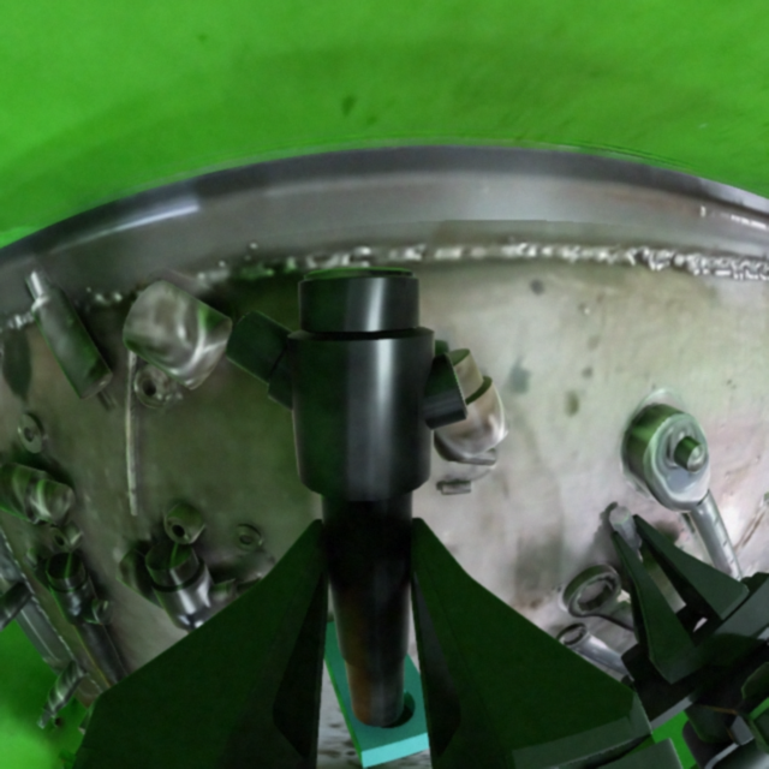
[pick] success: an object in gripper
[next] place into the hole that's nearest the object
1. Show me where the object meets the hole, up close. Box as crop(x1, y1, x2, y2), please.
crop(280, 559, 490, 769)
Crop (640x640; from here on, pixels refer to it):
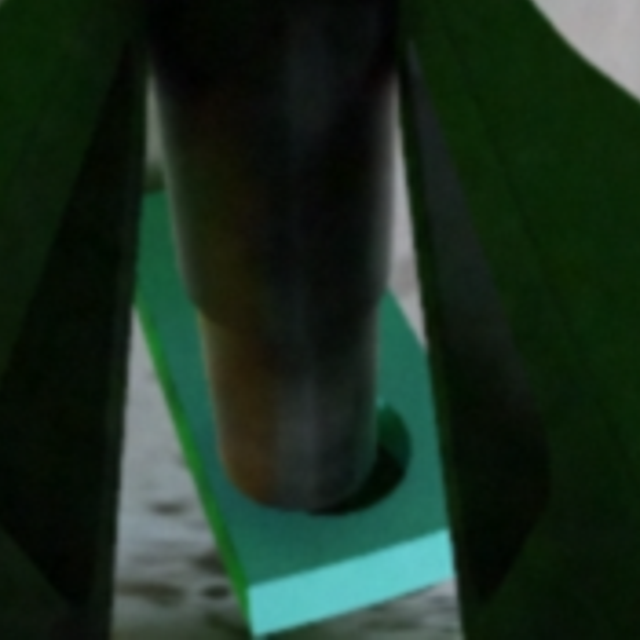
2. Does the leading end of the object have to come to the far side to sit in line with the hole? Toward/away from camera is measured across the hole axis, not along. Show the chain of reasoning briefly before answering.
Leading end at (297,451), hole at (326,447)
Gap along the axis ≈ 8.8 mm
Pushed straight in, it lands at (298,479)
Its miss has a component of 31.8 px to the near side
Scale that way ≈ 5.5 px/mm
Offset = 31.8 / 5.5 = 5.8 mm
So: Yes
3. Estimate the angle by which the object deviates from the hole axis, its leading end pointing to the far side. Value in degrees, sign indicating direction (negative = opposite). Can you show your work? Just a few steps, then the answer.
If it were straight, the object would be seen about 30° from end-on
It's seen about 29° from end-on
Its rear end leans 30 - 29 = 1° to the near side, so its leading end points to the far side
So: 1
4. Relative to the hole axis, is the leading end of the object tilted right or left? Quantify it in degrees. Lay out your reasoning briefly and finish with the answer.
Leading end at (297,451)
50 mm back along its center line: (284,241)
If it were straight, that would be at (295,237)
The difference has a component of 10.8 px left
At about 9.25 px/mm, that's 10.8 / 9.25 = 1.2 mm
Its rear end leans asin(1.2 / 50) = 1° that way, so its leading end points right
So: Right, 1 degree
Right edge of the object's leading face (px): (376,450)
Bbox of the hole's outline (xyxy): [241, 384, 411, 515]
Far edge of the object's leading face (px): (298,392)
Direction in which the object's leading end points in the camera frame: [0.02, 0.97, 0.23]
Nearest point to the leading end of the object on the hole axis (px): (327,419)
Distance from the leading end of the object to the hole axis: 7.0 mm
